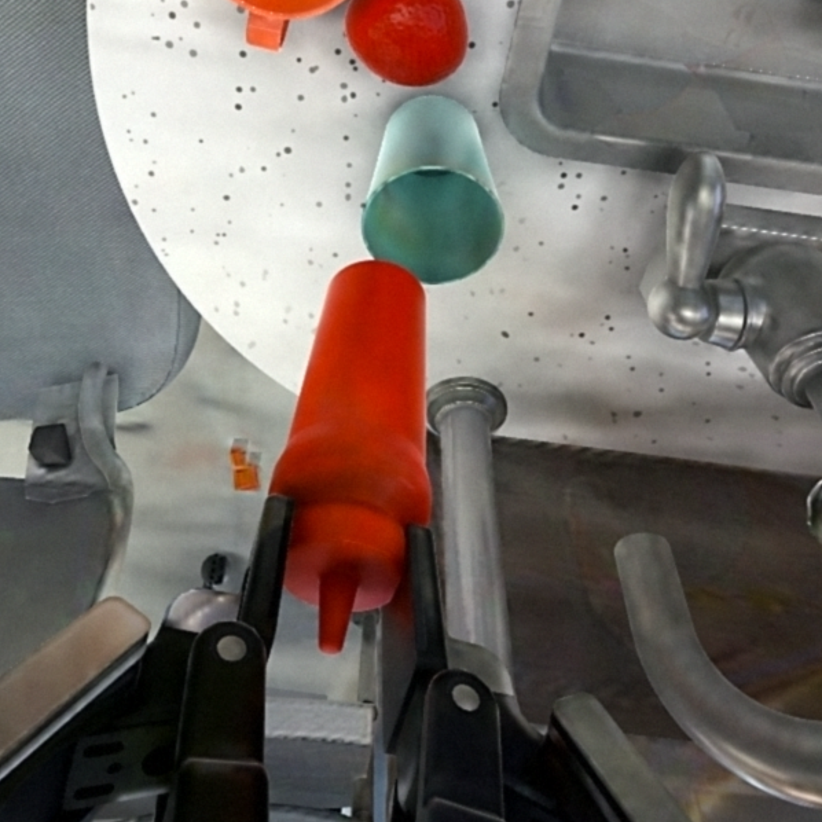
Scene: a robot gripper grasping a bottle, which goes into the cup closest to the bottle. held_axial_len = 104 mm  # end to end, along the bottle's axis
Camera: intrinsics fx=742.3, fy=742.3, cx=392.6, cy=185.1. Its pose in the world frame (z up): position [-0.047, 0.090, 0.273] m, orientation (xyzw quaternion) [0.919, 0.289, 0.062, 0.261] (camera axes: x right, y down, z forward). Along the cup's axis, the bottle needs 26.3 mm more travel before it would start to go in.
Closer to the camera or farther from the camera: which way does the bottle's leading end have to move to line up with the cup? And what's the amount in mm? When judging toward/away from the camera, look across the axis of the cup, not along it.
Closer, 8.6 mm
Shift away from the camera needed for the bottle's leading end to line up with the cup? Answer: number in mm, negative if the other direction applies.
-8.6
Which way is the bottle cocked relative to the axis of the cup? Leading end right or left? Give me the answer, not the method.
Right
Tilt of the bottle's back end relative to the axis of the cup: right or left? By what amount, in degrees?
Left, 2 degrees
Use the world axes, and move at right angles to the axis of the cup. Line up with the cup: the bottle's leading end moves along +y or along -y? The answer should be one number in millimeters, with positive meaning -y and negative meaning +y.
-16.6
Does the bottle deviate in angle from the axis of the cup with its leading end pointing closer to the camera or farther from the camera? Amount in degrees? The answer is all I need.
Closer, 1 degree
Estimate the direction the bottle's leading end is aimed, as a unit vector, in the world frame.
[0.02, 0.03, -1.00]
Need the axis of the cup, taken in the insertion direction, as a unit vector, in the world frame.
[0.00, 0.00, -1.00]
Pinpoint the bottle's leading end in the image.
[376, 296]
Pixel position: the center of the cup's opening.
[432, 228]
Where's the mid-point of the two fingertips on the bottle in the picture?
[341, 544]
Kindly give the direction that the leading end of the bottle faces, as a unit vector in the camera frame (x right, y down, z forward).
[0.07, -0.53, 0.85]
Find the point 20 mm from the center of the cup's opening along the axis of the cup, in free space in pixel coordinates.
[433, 264]
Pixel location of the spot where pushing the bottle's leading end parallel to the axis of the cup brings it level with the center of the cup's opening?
[380, 247]
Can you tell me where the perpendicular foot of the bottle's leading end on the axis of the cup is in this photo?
[433, 277]
